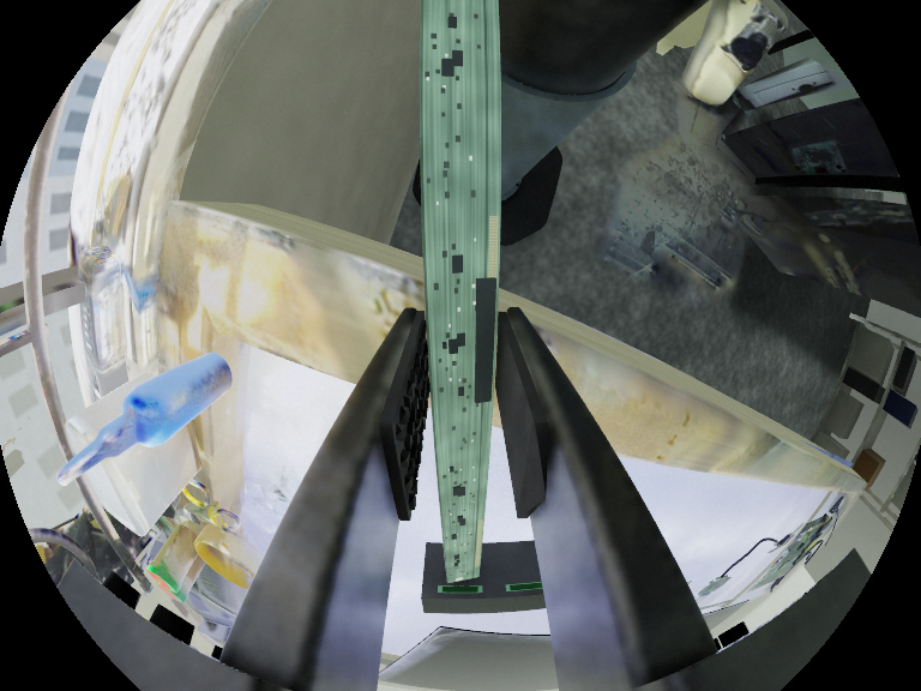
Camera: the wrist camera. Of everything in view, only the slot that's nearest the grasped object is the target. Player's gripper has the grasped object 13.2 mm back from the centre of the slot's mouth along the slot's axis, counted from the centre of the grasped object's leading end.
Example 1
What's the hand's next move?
Swing the grasped object's back end 7 degrees away from the viewer, pivoting on its leading end. Turn it 13 degrees clockwise, as seen from its back end. Shift the grasped object 1.6 mm to the left. Then guide it straight in.

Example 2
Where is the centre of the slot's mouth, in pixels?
(460, 589)

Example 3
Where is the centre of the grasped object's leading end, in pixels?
(463, 579)

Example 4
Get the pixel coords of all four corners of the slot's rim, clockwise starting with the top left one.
(442, 586), (478, 586), (478, 592), (441, 592)

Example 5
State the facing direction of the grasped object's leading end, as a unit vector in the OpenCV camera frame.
[0.01, 0.89, 0.45]

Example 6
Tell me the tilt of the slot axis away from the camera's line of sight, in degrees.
28 degrees

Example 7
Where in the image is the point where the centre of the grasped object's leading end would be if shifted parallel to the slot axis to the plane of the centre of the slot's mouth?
(462, 589)

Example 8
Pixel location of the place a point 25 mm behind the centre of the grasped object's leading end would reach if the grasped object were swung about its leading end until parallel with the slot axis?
(463, 558)
